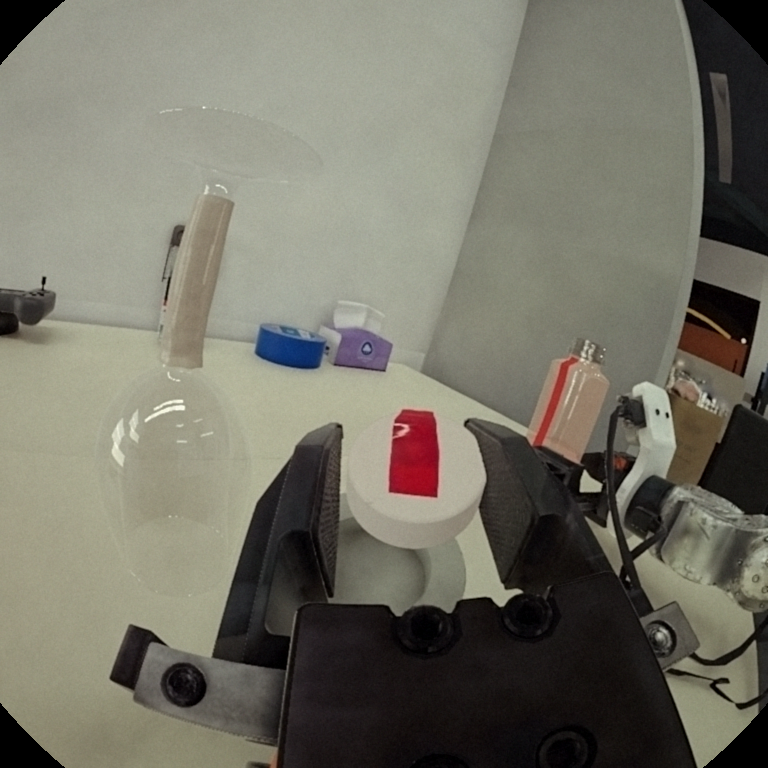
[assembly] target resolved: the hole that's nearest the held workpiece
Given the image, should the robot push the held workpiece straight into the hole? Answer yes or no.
No. Tilt the held workpiece's tail end 4° to the right and 8° away from the viewer, pivoting on its leading end. Shift the held workpiece 8.1 mm to the left and 13.0 mm toward the viewer. Then slide it straight in.

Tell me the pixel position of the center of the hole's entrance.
(371, 563)

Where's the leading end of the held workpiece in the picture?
(414, 487)

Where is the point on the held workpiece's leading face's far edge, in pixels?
(422, 437)

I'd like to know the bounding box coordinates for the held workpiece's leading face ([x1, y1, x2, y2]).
[346, 437, 479, 549]

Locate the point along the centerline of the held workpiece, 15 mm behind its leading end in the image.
(418, 456)

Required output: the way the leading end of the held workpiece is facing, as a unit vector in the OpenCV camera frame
[-0.01, 0.76, 0.64]

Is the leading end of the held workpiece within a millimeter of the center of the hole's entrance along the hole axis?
no

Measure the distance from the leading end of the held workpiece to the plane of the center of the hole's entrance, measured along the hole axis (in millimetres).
28.8 mm

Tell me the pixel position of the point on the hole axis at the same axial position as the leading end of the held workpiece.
(379, 515)
